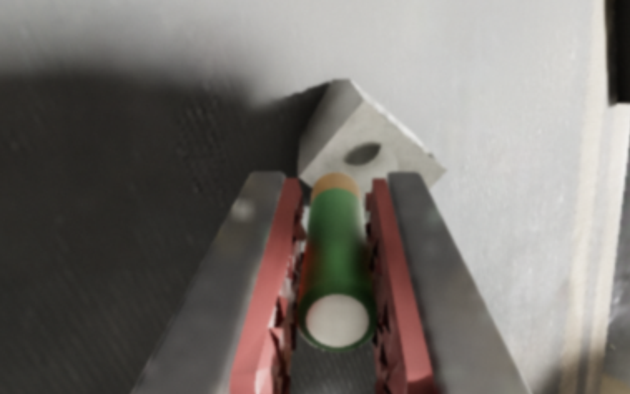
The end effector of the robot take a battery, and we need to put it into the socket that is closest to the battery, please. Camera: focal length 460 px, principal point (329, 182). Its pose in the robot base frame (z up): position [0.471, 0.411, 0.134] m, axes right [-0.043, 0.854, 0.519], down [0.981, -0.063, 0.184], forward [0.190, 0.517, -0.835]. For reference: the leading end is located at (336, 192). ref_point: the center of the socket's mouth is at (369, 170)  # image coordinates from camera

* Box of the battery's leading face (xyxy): [312, 170, 359, 213]
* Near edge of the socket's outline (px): (361, 143)
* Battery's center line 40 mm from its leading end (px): (337, 301)
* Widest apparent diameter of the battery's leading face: 47 px
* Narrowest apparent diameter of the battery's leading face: 43 px
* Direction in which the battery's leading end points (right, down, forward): [0.01, -0.34, 0.94]
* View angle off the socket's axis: 19 degrees
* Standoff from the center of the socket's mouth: 14.6 mm
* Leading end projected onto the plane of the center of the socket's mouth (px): (332, 171)
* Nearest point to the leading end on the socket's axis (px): (377, 191)
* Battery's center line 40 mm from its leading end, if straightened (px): (354, 300)
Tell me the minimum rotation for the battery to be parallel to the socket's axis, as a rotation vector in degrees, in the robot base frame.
[-3, -1, 0]
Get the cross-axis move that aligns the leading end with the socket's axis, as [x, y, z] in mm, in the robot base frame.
[-0.5, 7.8, 4.3]
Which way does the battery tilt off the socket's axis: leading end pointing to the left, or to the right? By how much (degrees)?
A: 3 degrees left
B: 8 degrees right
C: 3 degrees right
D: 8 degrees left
C
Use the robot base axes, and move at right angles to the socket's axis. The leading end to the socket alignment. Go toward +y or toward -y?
+y
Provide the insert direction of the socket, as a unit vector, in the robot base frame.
[-0.15, 0.47, -0.87]
